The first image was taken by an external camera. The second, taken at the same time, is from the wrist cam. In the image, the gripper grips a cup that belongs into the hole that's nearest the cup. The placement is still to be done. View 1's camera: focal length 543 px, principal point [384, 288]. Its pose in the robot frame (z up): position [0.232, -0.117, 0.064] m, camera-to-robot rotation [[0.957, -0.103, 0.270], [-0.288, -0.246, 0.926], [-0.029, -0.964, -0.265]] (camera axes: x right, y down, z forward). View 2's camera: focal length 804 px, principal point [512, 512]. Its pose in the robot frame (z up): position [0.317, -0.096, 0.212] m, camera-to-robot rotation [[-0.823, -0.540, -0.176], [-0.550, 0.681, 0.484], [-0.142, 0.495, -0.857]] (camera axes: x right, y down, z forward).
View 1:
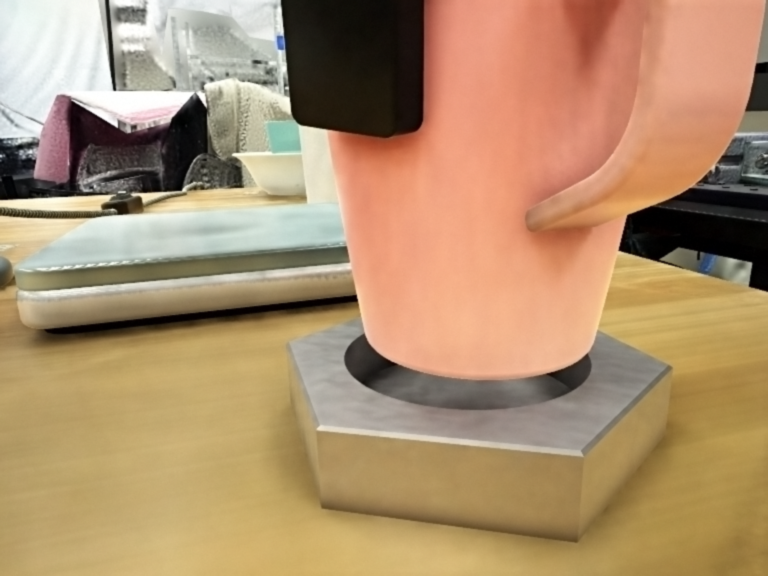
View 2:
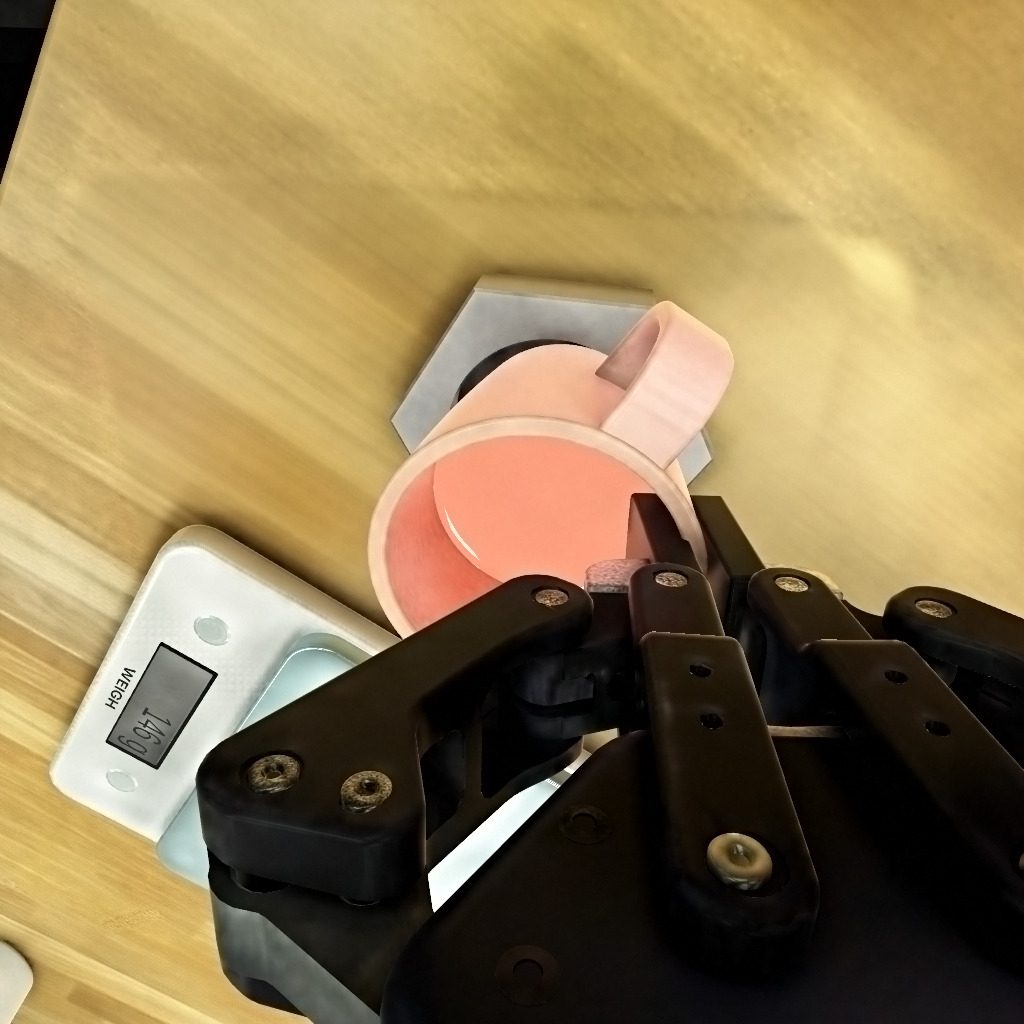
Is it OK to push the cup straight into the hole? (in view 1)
Not yet. Shift the cup 2.5 mm left and 6.4 mm farther from the camera. Then push it straight in.
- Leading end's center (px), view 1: [475, 335]
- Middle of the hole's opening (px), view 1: [463, 352]
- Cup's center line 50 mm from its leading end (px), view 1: [480, 88]
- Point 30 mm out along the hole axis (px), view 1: [465, 222]
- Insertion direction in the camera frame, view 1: [0.03, 0.96, 0.27]
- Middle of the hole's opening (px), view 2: [548, 439]
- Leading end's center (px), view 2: [562, 431]
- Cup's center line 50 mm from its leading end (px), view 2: [542, 531]
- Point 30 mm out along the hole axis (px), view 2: [535, 492]
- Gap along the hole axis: 6.5 mm
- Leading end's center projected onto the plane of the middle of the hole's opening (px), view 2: [565, 421]
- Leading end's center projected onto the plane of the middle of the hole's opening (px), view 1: [475, 363]
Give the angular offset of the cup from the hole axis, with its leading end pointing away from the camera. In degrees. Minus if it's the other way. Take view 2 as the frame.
0
